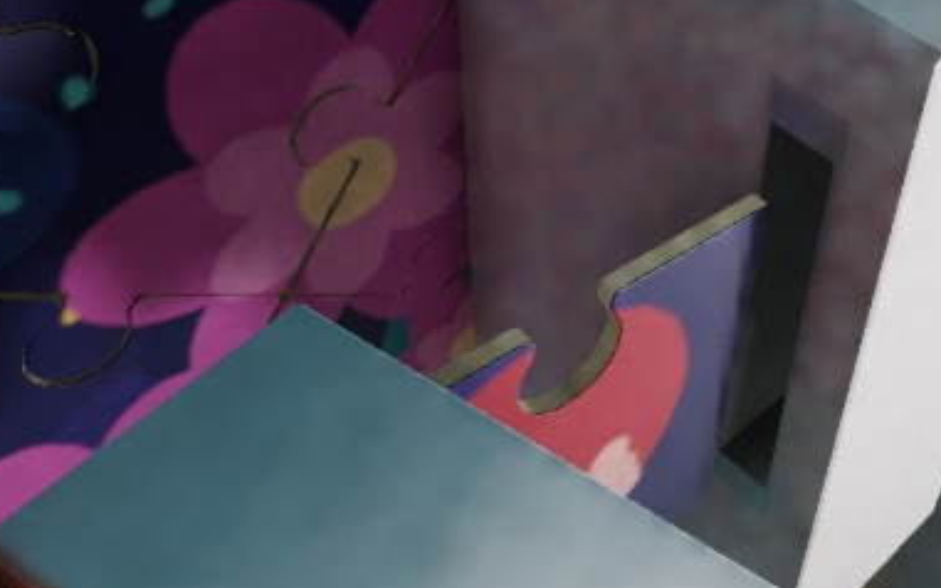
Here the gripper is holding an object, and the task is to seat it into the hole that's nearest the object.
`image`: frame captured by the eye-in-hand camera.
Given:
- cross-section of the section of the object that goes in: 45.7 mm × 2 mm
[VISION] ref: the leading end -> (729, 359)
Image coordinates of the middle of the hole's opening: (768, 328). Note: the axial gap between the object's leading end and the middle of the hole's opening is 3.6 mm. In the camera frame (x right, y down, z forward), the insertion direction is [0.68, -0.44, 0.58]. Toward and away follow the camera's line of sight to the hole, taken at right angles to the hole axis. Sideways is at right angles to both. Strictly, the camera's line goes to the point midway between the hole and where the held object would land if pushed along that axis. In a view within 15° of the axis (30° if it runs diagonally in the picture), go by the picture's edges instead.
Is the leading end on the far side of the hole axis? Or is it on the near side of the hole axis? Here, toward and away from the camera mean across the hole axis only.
far side
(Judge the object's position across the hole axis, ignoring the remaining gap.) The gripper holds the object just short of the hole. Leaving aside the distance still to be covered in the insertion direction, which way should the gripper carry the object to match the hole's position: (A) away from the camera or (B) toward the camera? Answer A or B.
B
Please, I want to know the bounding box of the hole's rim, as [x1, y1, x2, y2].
[719, 120, 834, 491]
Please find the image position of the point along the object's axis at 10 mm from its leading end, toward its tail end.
(655, 408)
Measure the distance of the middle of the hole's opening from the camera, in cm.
12.4 cm
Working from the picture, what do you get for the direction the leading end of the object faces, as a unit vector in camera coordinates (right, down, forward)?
[0.73, -0.37, 0.58]
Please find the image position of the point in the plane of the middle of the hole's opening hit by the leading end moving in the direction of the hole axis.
(753, 340)
